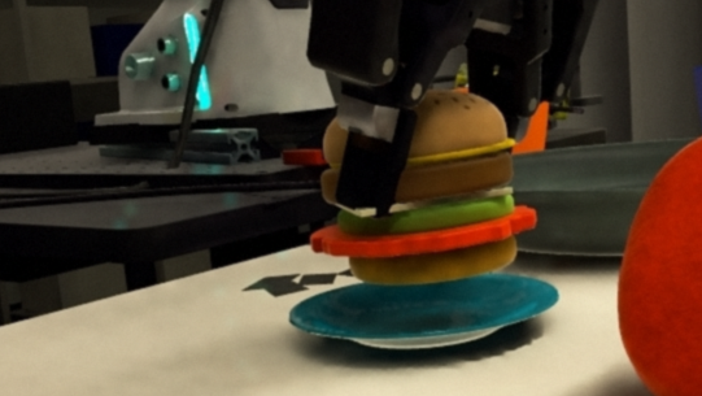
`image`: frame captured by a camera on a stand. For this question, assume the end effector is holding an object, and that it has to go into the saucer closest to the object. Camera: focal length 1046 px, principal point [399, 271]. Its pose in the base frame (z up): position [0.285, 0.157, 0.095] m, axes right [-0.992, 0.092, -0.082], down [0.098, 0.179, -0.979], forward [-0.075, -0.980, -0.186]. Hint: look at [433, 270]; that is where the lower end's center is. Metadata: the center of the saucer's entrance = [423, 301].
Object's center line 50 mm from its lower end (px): [420, 134]
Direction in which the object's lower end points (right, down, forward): [0.10, 0.98, 0.16]
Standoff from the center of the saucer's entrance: 10.9 mm
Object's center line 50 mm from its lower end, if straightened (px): [423, 134]
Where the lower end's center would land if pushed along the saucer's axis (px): [436, 299]
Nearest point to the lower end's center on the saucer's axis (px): [420, 272]
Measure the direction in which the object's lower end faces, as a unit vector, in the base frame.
[-0.02, 0.02, -1.00]
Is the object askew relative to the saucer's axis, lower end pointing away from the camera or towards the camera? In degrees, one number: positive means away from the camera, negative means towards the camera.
-1.3
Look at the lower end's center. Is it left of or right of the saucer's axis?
Right
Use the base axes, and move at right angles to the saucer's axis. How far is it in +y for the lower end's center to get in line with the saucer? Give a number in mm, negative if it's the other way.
1.3
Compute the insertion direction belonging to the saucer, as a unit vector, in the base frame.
[0.00, 0.00, -1.00]
